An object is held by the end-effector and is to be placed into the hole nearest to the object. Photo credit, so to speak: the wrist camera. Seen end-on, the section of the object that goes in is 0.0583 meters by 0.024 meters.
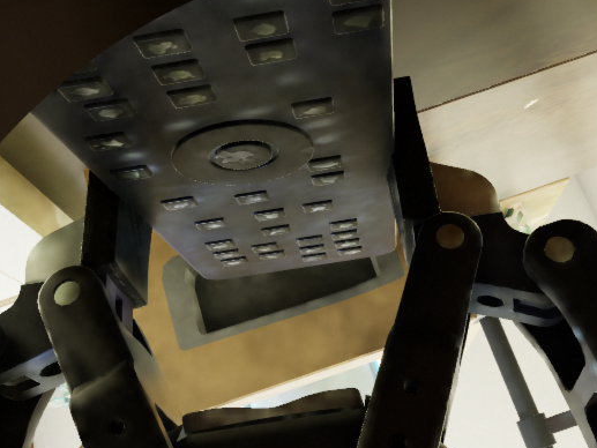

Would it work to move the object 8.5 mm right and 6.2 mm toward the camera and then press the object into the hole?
Not yet. That move goes the wrong way. Swing the object's back end 3° right, pivoting on its leading end. Twist it 11° counterclockwise, as seen from its back end. Shift the object 8.5 mm left and 6.2 mm toward the camera. Then slide it straight in.
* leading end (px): [297, 234]
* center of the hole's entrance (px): [280, 270]
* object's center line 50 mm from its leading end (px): [269, 171]
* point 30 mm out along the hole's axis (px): [269, 242]
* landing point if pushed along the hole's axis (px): [300, 243]
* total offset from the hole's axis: 10.5 mm
